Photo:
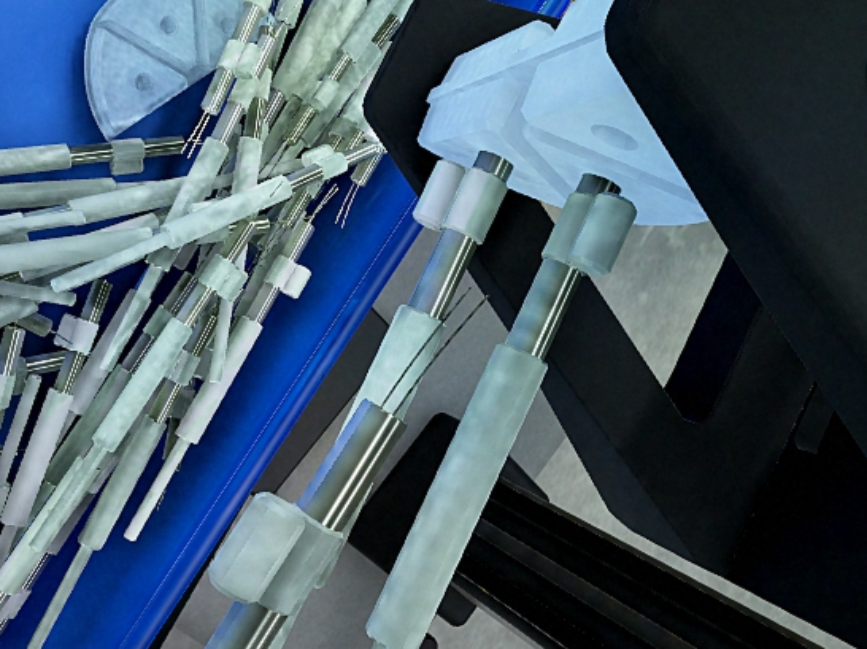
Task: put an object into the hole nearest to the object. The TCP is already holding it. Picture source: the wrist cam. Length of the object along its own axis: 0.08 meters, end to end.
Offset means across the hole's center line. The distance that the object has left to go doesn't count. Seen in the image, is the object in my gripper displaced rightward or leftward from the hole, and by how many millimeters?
Leftward, 4.0 mm
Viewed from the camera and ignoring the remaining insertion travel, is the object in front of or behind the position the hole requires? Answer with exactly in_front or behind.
in_front
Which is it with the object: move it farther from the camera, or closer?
Move it farther from the camera, 4.7 mm.
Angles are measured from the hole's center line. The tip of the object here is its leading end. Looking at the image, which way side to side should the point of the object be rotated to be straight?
Left
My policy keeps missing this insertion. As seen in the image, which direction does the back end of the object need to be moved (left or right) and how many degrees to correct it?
Right, 7 degrees
